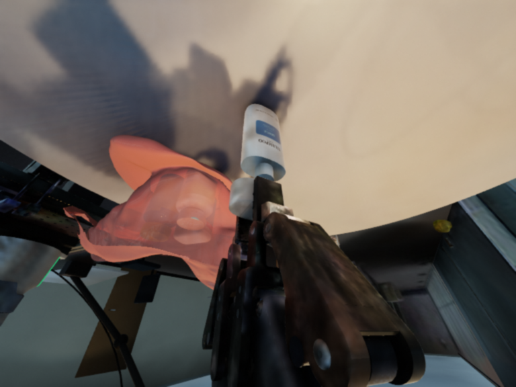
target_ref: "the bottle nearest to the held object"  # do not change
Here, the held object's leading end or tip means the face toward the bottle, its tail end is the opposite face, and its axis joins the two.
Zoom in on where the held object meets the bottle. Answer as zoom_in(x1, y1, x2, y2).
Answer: zoom_in(210, 130, 310, 230)
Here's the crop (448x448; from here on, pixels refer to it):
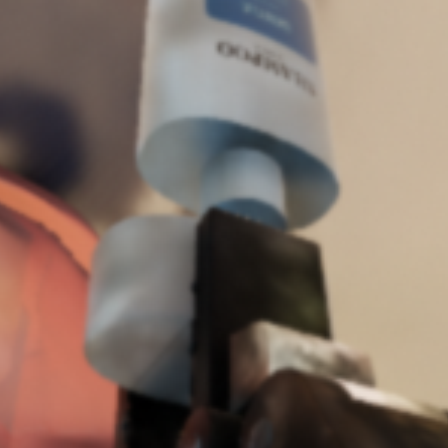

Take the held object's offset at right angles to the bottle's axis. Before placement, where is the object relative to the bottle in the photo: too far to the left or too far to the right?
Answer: It's too far to the left.

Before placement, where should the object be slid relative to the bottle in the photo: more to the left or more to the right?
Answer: It should be slid more to the right.

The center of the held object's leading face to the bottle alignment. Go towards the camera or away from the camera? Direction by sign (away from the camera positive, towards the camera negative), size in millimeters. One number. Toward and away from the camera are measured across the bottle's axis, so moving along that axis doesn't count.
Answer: 5.9

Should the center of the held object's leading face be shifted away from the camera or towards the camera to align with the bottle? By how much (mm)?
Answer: 5.9 mm away

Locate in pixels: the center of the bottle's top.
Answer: (242, 228)

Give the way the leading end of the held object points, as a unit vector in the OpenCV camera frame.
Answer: [-0.02, -0.79, 0.61]

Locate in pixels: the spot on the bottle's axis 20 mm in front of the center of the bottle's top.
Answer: (245, 307)

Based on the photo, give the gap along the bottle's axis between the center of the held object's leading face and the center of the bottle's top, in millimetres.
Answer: 17.1

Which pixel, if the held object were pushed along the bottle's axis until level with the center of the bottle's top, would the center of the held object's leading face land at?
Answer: (212, 209)

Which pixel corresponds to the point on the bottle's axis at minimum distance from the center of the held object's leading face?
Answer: (244, 295)
